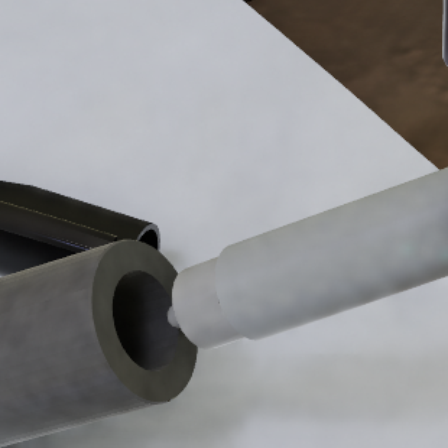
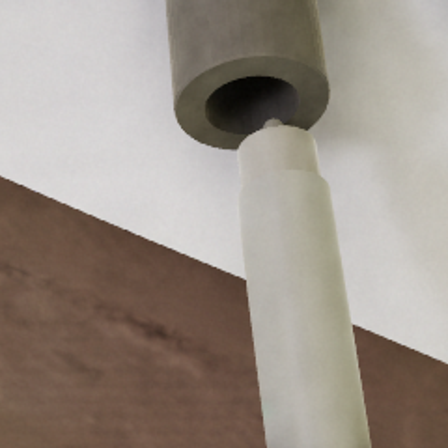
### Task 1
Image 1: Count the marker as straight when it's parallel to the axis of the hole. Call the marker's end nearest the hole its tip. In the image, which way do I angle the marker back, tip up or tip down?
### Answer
Tip up

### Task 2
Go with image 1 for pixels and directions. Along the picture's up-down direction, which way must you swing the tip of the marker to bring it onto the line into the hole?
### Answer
Upward

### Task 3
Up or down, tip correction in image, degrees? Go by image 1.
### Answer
Up 2°

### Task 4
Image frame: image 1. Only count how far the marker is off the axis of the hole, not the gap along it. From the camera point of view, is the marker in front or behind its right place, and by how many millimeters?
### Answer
Behind, 4.4 mm

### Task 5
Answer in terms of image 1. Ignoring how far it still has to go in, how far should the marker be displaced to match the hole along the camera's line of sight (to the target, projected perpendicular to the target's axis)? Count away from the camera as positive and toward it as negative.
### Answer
-4.4 mm

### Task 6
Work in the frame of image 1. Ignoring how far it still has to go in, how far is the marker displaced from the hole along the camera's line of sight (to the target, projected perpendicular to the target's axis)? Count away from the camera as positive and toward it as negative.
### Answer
+4.4 mm

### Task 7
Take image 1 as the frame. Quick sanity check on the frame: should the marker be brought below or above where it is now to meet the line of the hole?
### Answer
Above

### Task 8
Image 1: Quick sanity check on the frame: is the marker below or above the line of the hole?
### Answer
Below
